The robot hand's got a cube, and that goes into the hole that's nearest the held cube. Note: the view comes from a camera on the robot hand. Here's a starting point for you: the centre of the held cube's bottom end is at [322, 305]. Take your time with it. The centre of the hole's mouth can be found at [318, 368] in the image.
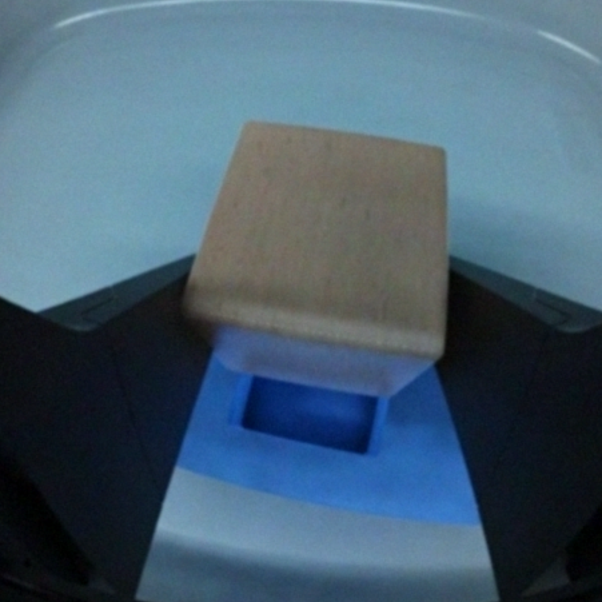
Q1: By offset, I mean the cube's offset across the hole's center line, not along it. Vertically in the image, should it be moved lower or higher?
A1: Lower

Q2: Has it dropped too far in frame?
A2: No

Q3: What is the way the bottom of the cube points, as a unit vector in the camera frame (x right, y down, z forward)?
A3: [0.05, 0.44, 0.90]

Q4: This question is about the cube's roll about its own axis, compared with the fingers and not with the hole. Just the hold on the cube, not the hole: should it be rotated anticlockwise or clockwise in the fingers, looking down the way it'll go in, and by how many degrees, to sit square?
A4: Anticlockwise, 10°

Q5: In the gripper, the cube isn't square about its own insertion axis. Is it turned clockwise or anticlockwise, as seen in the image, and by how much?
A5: clockwise, 10°

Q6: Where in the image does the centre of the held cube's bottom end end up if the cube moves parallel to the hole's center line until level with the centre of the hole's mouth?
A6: [320, 329]

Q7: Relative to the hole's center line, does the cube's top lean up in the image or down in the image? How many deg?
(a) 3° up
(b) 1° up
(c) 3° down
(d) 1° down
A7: a

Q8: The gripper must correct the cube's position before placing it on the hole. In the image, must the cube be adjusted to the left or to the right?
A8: To the left

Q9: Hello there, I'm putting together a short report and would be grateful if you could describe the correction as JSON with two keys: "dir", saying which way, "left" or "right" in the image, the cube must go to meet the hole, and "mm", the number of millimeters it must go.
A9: {"dir": "left", "mm": 1}

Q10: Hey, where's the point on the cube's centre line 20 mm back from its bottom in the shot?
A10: [325, 274]

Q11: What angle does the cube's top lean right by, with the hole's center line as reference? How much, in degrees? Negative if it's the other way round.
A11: +1

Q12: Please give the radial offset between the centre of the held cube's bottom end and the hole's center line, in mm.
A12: 13
